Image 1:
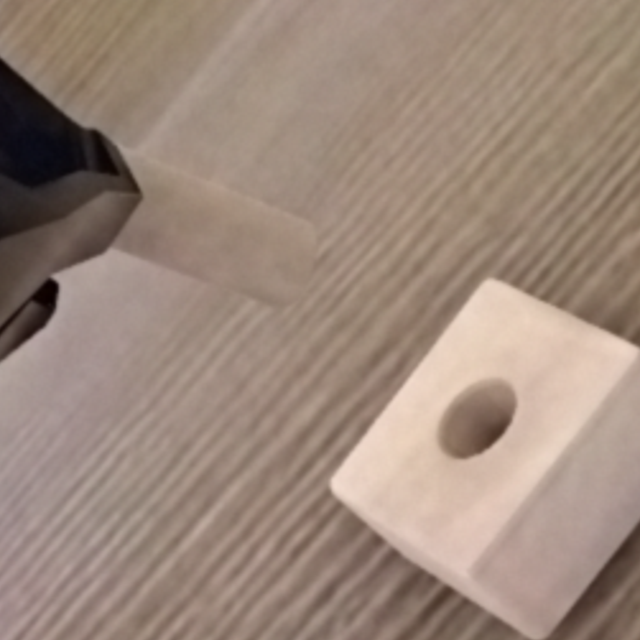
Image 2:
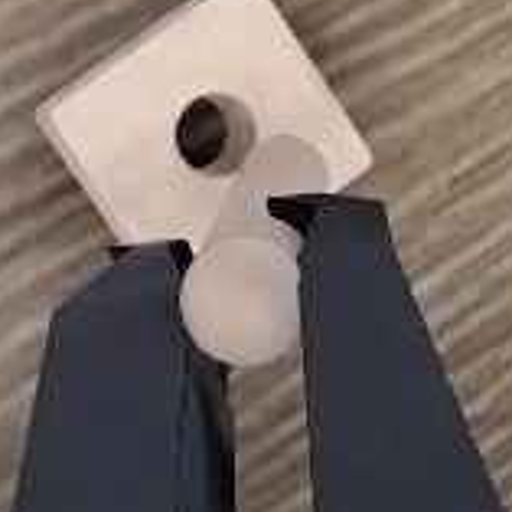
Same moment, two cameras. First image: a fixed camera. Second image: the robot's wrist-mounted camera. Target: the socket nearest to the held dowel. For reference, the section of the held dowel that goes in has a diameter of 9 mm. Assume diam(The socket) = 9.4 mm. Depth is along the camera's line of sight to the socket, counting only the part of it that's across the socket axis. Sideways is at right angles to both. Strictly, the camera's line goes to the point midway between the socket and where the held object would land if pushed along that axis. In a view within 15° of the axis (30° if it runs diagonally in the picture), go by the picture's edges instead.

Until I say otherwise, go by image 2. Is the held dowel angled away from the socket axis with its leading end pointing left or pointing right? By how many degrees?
19° right

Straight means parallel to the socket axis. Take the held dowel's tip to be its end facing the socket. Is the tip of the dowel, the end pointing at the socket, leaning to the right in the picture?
Yes

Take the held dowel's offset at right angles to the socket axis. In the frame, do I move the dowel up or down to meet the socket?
up

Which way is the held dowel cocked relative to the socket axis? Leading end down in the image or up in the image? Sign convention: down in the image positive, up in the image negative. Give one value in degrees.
-6

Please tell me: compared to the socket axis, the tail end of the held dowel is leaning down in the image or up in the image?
down

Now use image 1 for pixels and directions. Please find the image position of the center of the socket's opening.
[474, 416]

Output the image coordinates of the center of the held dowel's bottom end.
[292, 265]

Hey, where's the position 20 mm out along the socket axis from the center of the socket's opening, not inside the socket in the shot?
[365, 309]

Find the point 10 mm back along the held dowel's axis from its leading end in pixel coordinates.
[205, 232]

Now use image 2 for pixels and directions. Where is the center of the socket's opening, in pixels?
[217, 134]

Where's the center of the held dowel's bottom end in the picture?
[284, 179]

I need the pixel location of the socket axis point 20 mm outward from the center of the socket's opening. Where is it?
[258, 138]

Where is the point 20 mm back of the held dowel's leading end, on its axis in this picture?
[269, 215]

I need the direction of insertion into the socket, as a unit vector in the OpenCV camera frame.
[-0.31, 0.07, 0.95]

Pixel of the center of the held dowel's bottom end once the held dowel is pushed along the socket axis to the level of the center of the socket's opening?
[213, 166]

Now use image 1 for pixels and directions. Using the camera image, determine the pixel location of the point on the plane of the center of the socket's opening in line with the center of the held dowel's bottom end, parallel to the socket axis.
[475, 442]

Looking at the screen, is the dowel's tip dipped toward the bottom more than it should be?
No
